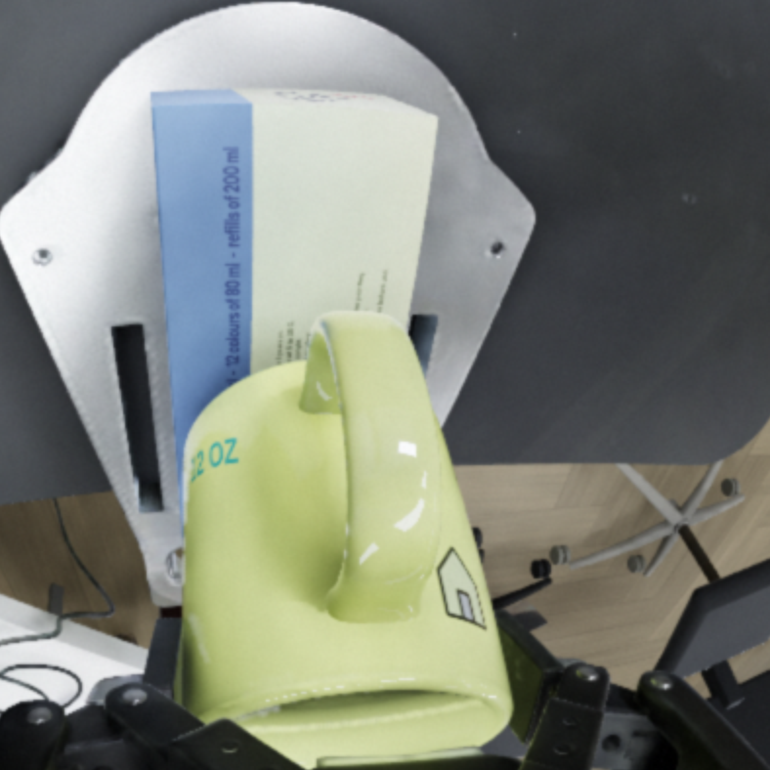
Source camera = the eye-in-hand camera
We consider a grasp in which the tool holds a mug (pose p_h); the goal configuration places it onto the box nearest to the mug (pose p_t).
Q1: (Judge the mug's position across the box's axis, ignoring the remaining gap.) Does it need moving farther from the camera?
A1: No.
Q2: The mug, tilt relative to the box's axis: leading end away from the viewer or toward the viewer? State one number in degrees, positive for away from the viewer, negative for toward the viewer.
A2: -5
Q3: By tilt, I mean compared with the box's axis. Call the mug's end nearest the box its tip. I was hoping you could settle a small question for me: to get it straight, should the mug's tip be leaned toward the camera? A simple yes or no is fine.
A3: No
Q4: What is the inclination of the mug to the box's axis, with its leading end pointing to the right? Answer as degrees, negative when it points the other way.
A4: 7
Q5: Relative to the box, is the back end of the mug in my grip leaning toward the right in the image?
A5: No
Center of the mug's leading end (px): (314, 460)
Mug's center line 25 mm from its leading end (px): (323, 520)
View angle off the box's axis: 38 deg
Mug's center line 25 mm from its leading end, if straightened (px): (331, 513)
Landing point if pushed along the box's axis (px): (309, 445)
